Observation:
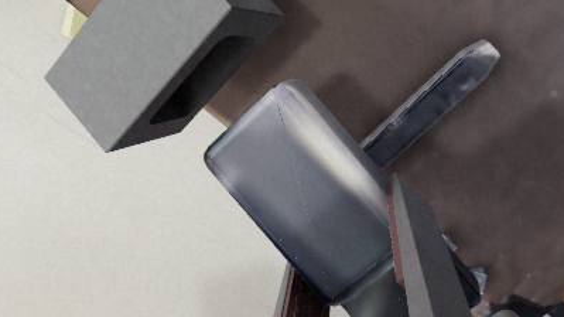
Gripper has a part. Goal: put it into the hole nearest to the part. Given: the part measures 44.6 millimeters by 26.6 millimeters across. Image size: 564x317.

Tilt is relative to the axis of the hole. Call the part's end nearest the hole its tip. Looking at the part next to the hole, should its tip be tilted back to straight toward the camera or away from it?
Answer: Its tip should be tilted back away from the camera.
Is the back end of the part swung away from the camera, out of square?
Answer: Yes
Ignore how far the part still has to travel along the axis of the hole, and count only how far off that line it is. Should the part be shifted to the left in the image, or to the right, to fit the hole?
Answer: It should be shifted to the left.
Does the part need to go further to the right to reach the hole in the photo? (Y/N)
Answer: N
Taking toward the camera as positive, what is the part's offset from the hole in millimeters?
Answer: -4 mm
